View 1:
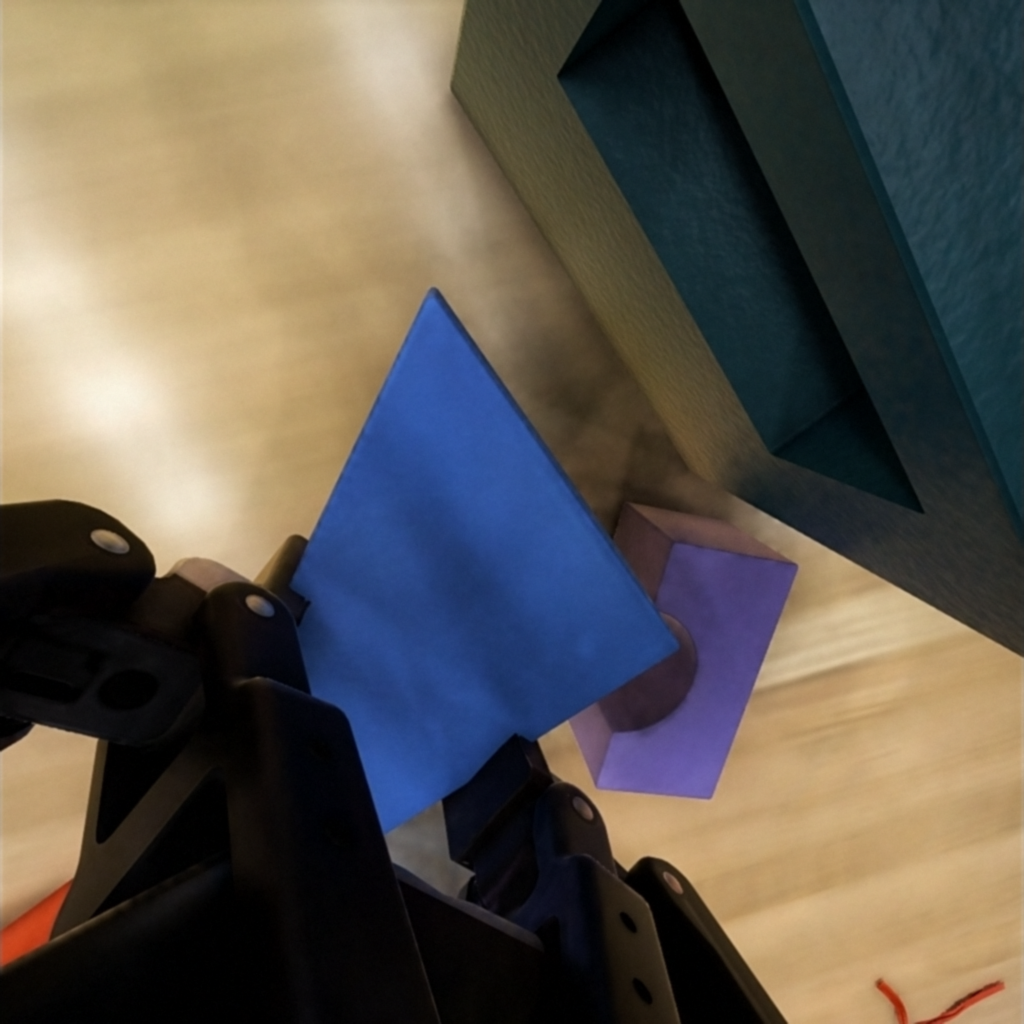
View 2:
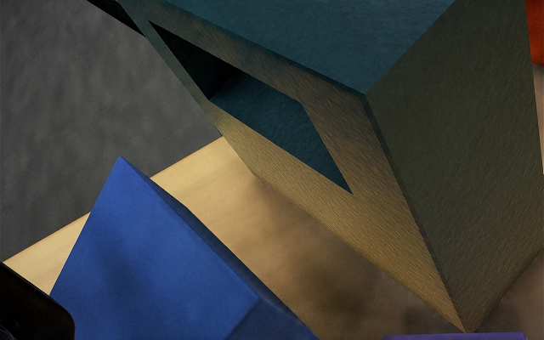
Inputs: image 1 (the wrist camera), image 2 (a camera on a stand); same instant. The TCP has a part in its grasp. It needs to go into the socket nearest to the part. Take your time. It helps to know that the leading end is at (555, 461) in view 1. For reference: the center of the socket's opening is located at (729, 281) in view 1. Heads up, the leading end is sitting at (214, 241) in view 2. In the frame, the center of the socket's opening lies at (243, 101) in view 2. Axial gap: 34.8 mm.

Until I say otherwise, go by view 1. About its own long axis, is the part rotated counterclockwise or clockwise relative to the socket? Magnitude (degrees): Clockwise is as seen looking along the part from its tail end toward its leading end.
clockwise, 2 deg
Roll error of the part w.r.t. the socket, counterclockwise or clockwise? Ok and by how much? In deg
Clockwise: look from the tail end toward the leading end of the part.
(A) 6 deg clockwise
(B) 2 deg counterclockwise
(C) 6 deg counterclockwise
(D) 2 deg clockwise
D
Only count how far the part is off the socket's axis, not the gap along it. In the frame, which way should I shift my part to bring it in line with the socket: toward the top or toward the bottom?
top
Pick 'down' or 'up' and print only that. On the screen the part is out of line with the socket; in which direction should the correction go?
up
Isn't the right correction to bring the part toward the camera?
Yes
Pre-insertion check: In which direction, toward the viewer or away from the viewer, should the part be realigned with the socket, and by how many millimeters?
Toward the viewer, 22.4 mm
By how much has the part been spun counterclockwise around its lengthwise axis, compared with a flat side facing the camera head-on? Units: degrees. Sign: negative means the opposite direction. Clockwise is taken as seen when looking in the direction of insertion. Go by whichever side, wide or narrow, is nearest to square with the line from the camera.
-20
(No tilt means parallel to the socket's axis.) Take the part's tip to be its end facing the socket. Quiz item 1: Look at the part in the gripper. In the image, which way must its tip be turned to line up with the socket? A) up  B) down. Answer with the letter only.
A
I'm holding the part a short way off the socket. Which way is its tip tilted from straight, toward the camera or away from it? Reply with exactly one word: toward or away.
toward
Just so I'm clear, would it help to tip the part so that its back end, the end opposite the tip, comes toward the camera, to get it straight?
Yes
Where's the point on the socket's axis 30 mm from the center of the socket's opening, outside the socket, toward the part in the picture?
(563, 406)
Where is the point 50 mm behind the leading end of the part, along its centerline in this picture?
(344, 606)
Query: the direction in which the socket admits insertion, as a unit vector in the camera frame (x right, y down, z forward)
[0.80, -0.60, -0.06]
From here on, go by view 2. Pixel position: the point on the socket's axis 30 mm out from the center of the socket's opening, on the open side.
(169, 174)
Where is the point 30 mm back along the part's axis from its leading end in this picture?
(144, 320)
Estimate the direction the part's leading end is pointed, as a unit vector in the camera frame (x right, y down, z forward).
[0.66, -0.74, 0.10]
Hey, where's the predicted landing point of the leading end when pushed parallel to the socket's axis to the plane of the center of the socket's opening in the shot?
(295, 157)
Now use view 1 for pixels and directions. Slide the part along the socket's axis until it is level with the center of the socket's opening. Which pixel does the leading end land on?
(708, 346)
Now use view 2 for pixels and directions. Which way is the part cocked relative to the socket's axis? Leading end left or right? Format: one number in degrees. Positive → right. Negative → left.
-3
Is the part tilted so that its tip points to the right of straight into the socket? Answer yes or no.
no
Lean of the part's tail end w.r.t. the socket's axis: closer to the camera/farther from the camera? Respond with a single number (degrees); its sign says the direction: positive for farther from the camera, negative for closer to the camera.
+4
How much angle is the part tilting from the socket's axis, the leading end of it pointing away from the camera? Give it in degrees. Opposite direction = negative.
-4
